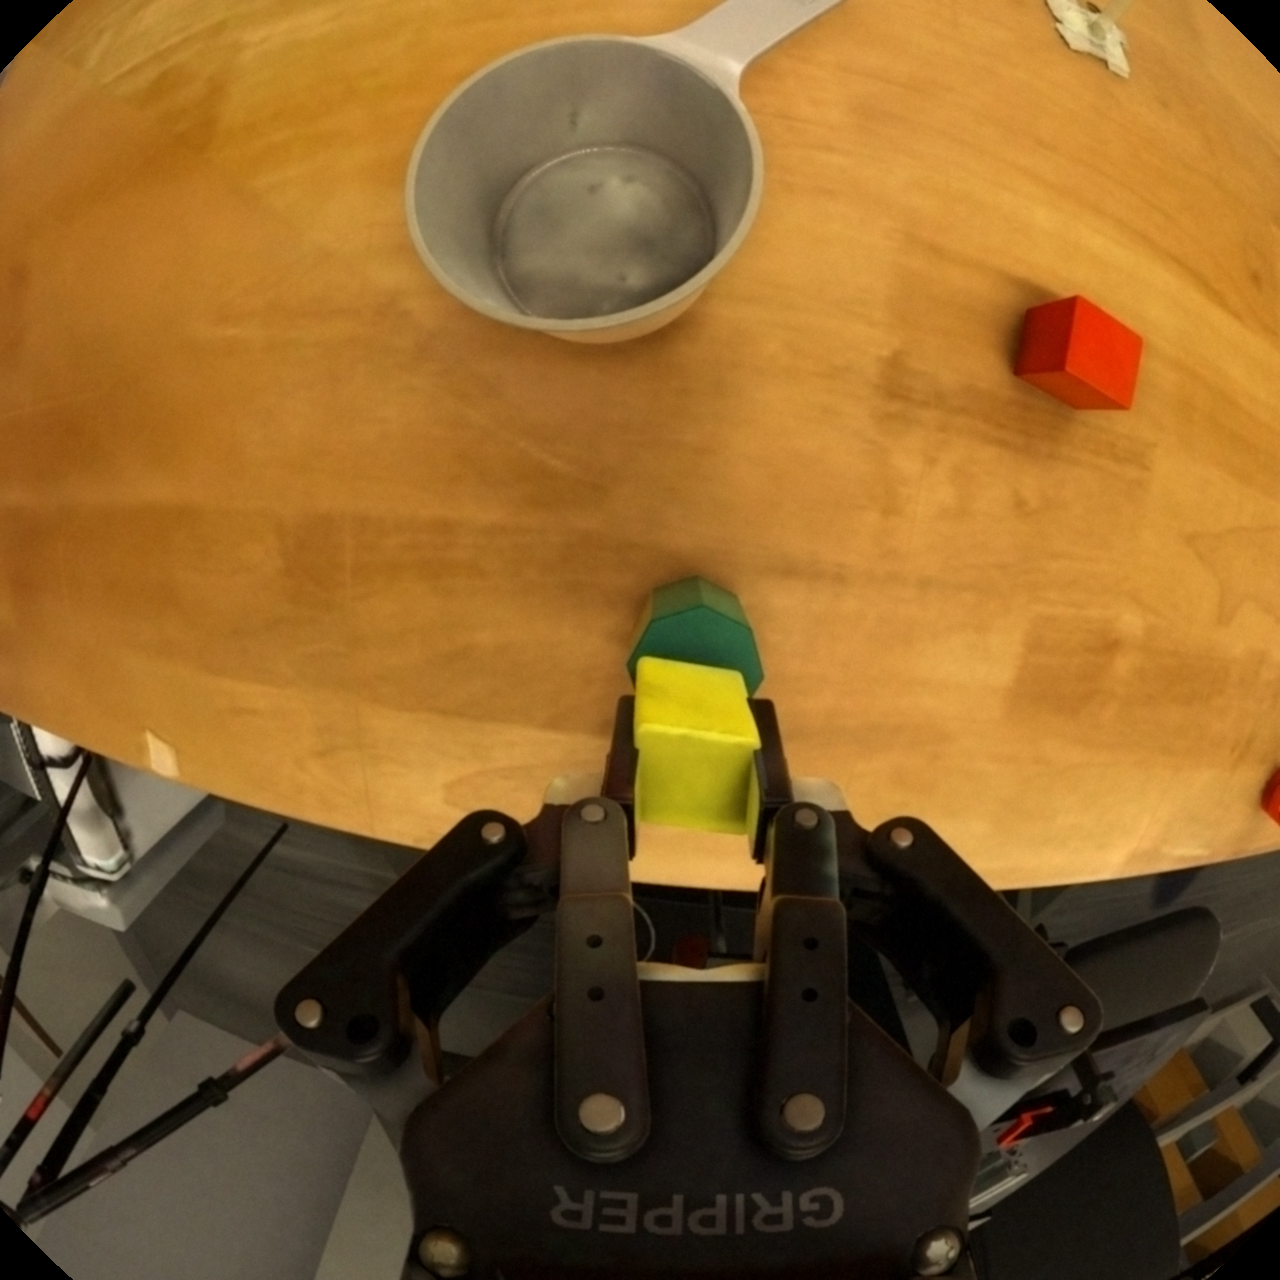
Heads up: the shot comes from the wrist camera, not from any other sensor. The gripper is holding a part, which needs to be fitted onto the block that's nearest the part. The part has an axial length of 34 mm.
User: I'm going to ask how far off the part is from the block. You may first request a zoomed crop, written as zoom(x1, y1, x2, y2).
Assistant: zoom(520, 510, 860, 850)
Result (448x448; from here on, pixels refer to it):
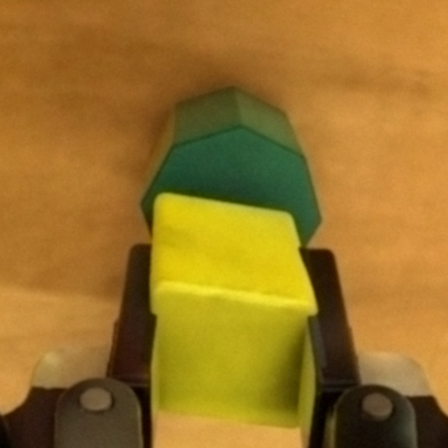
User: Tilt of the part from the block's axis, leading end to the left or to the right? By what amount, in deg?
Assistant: 0 degrees
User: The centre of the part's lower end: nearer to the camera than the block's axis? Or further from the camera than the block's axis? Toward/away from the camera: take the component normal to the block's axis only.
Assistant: further
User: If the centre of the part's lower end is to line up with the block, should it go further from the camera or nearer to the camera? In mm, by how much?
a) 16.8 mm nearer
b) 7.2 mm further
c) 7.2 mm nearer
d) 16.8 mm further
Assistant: c
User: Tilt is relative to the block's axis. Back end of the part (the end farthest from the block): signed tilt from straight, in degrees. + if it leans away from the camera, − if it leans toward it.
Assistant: 5°
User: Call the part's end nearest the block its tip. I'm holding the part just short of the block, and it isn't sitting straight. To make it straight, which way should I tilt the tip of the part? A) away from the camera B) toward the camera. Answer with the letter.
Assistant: A
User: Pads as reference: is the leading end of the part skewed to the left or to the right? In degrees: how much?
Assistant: left, 2 degrees
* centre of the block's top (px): [232, 214]
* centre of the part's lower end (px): [222, 262]
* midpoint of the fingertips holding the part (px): [229, 285]
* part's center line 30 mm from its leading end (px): [230, 349]
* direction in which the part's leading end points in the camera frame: [0.03, -0.41, 0.91]
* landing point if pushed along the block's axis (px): [221, 245]
